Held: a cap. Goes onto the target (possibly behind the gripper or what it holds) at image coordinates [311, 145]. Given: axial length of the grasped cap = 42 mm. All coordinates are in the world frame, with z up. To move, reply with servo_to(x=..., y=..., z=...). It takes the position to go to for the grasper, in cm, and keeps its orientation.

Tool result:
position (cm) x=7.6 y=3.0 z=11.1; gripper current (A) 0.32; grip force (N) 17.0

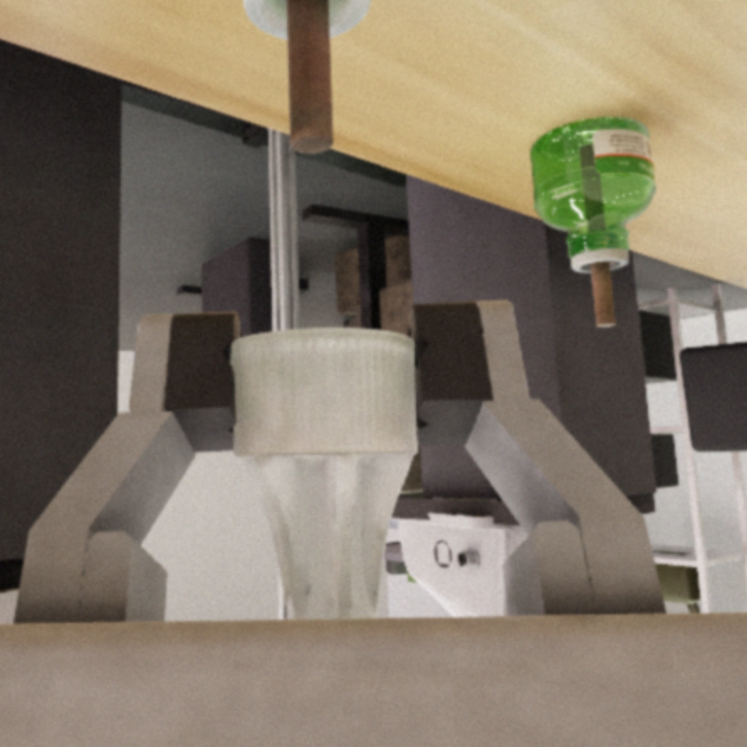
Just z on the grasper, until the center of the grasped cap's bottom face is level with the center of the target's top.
servo_to(x=7.6, y=3.0, z=8.0)
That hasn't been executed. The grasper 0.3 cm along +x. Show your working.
Now at x=7.6 y=3.0 z=11.1
Move by x=0.3 y=0.0 z=0.0
x: 7.6 + 0.3 = 7.9
y: 3.0 + 0.0 = 3.0
z: 11.1 + 0.0 = 11.1
So: servo_to(x=7.9, y=3.0, z=11.1)
